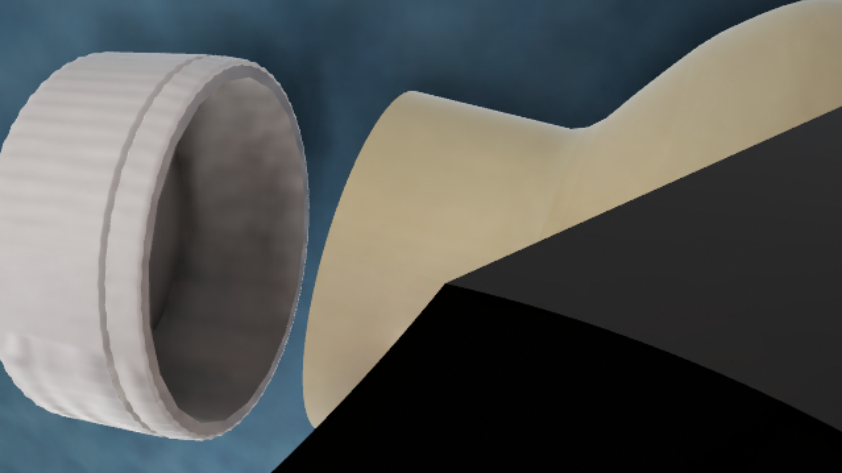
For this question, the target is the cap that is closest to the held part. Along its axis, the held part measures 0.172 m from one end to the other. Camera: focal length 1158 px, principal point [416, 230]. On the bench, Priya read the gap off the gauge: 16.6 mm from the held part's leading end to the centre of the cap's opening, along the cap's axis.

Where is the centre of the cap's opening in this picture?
[237, 250]

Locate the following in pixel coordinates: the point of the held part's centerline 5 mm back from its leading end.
[421, 275]

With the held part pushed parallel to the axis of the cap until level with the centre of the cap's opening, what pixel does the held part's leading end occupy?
[223, 244]

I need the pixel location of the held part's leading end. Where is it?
[374, 262]

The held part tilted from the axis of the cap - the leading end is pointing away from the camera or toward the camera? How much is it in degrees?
Toward, 3.6°

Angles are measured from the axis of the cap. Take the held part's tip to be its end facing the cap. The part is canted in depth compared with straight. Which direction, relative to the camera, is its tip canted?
Toward the camera

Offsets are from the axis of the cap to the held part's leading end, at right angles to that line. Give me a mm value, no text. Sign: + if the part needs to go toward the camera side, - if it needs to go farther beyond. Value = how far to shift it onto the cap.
-3.4

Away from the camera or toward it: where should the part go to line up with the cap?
Away from it

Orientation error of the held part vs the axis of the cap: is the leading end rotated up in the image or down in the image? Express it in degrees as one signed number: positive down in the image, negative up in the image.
-8.7

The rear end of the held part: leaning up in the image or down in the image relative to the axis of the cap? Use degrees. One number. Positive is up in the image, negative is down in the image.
-8.7

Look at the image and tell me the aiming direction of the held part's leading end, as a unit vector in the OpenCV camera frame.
[-0.94, -0.26, 0.23]
